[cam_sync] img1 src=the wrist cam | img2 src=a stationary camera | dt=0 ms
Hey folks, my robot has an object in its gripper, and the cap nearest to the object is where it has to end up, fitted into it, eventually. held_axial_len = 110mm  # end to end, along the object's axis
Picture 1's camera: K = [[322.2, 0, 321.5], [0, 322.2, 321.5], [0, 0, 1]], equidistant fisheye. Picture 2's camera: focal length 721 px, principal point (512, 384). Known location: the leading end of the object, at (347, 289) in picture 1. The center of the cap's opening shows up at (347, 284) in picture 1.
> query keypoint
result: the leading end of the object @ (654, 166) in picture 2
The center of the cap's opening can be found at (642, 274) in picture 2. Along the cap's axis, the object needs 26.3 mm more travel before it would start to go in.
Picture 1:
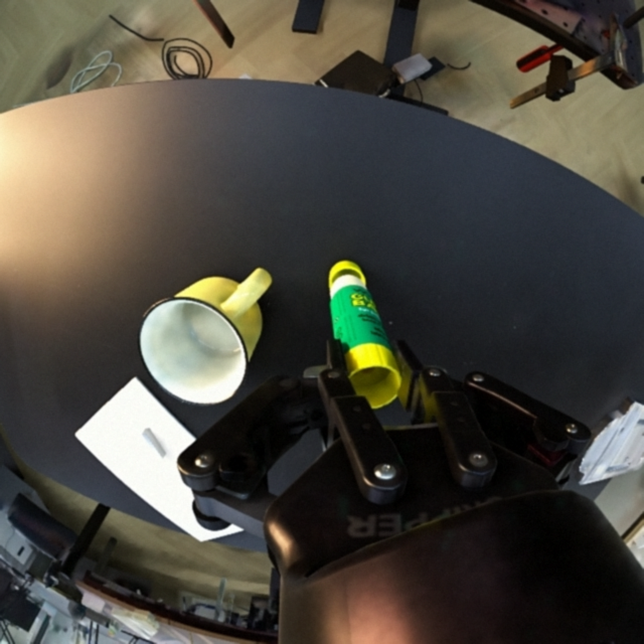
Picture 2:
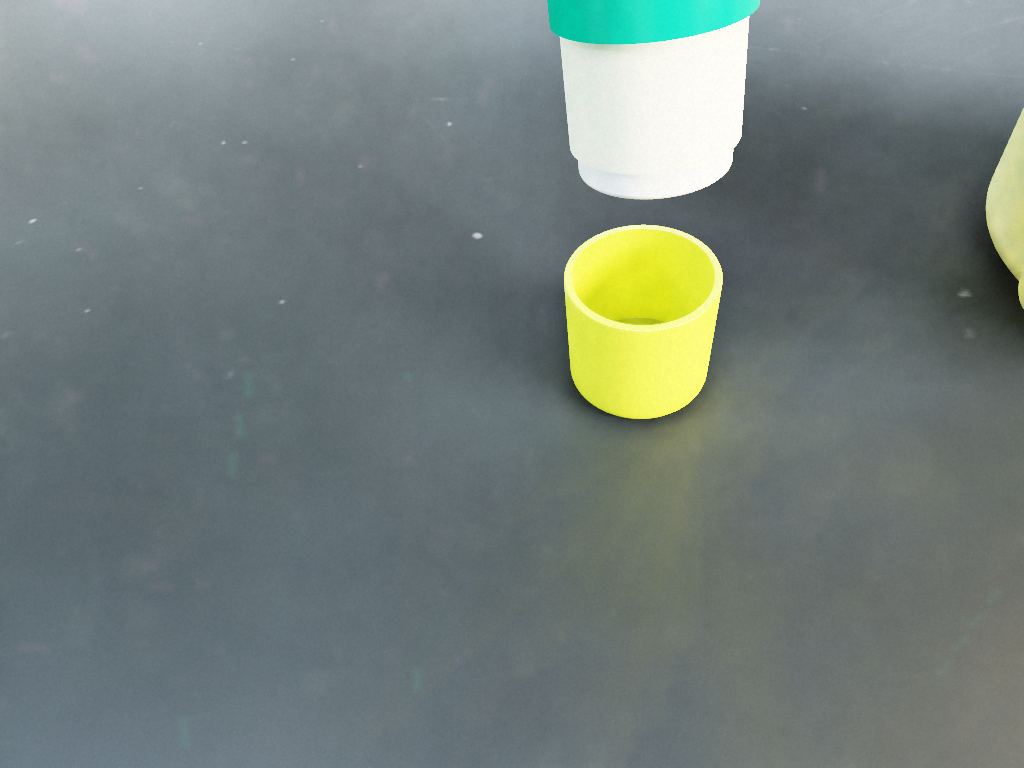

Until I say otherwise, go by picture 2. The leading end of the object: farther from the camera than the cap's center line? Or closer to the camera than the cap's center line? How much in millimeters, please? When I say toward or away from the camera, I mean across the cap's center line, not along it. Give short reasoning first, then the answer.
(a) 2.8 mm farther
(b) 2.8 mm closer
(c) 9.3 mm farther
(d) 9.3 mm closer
Picture 2: leading end at (654, 166), cap at (642, 274)
Picture 1: leading end at (347, 289), cap at (347, 284)
Let g be the gap along the axis, d the offset away from picture 2's camera, and s the offset to the right in picture 2
s ≈ 1.1 mm
In picture 2 it looks 17.7 mm out along the axis: 0.74 g + 0.67 d = 17.7
In picture 1 it looks 4.0 mm out along the axis: 0.26 g + 0.94 d - 0.21 s = 4.0
Solving: g = 26.5 mm, d = -2.8 mm
So: b
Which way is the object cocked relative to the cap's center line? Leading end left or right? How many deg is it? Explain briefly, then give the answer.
Leading end at (654, 166)
20 mm back along its center line: (652, 37)
If it were straight, that would be at (660, 46)
The difference has a component of 9.2 px left
At about 6.99 px/mm, that's 9.2 / 6.99 = 1.3 mm
Its rear end leans asin(1.3 / 20) = 4° that way, so its leading end points right
So: 4° right
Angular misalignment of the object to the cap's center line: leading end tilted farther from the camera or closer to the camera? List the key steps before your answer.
Leading end at (654, 166)
20 mm back along its center line: (652, 37)
If it were straight, that would be at (660, 46)
The difference has a component of 11.0 px farther from the camera
At about 3.31 px/mm, that's 11.0 / 3.31 = 3.3 mm
Its rear end leans asin(3.3 / 20) = 9° that way, so its leading end points closer to the camera
So: Closer
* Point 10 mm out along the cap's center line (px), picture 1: (348, 287)
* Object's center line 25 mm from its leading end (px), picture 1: (351, 304)
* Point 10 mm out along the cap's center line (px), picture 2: (644, 233)
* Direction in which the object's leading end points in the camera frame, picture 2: [0.14, 0.75, 0.64]
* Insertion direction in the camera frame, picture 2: [0.10, 0.63, 0.77]
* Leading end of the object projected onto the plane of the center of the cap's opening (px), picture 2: (647, 283)
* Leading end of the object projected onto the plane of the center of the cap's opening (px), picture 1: (346, 281)
